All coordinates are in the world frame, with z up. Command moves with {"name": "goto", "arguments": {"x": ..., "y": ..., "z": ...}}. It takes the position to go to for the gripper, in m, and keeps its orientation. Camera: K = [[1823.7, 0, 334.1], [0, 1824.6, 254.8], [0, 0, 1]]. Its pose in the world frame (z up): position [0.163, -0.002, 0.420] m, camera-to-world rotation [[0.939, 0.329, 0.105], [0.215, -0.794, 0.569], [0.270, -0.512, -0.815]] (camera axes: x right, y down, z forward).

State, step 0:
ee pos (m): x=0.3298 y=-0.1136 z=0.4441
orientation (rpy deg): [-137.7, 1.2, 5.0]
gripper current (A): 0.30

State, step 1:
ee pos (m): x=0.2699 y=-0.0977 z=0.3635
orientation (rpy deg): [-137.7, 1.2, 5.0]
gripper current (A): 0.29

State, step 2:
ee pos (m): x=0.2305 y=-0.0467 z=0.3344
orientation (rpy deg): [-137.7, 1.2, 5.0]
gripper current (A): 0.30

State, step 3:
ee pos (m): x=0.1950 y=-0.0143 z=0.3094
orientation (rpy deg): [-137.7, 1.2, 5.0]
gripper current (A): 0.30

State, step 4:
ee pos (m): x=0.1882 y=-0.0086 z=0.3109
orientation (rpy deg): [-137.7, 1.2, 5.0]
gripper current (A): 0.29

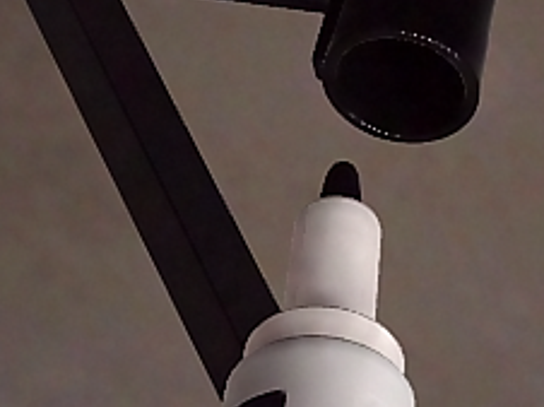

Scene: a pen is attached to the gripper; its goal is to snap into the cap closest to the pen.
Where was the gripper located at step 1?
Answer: x=0.2699 y=-0.0977 z=0.3635

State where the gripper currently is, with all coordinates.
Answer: x=0.1882 y=-0.0086 z=0.3109

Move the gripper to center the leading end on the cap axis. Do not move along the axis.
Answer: {"name": "goto", "arguments": {"x": 0.1907, "y": -0.0084, "z": 0.3148}}

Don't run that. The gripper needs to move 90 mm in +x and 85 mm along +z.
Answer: {"name": "goto", "arguments": {"x": 0.2782, "y": -0.0086, "z": 0.3959}}
